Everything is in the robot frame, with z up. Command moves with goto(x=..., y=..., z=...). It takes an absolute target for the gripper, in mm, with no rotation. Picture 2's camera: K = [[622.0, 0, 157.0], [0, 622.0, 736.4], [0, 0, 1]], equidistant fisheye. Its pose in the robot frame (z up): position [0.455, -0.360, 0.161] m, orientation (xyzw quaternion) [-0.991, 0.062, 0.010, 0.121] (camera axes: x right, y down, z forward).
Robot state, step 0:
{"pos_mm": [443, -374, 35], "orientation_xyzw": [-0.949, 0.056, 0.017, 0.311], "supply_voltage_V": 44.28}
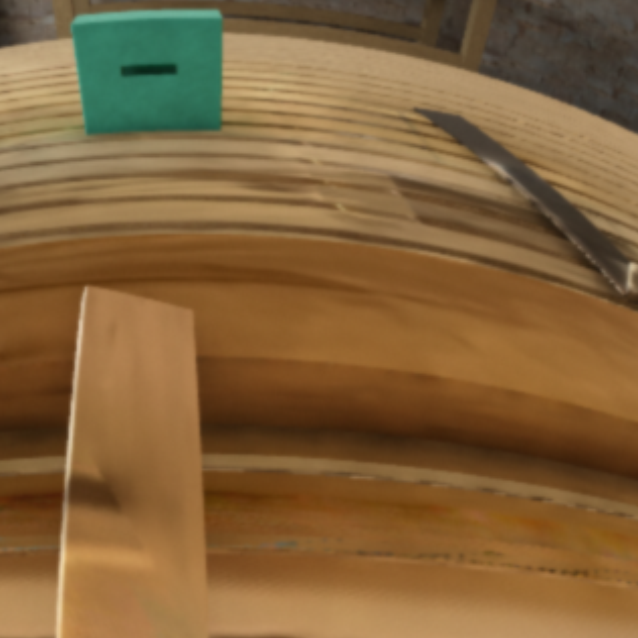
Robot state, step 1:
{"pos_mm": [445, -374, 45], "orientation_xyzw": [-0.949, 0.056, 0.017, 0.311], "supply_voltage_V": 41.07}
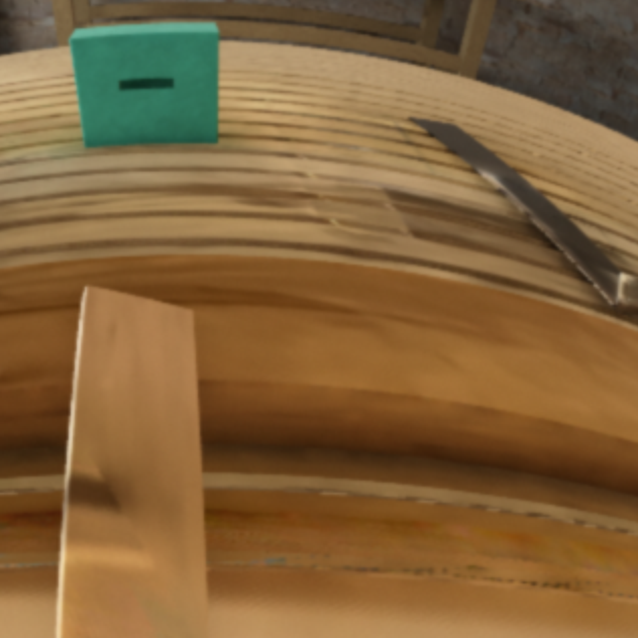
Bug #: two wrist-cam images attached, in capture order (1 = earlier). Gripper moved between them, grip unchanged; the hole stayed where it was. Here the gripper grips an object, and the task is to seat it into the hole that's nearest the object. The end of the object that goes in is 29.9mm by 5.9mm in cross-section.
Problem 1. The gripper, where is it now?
[445, -374, 45]
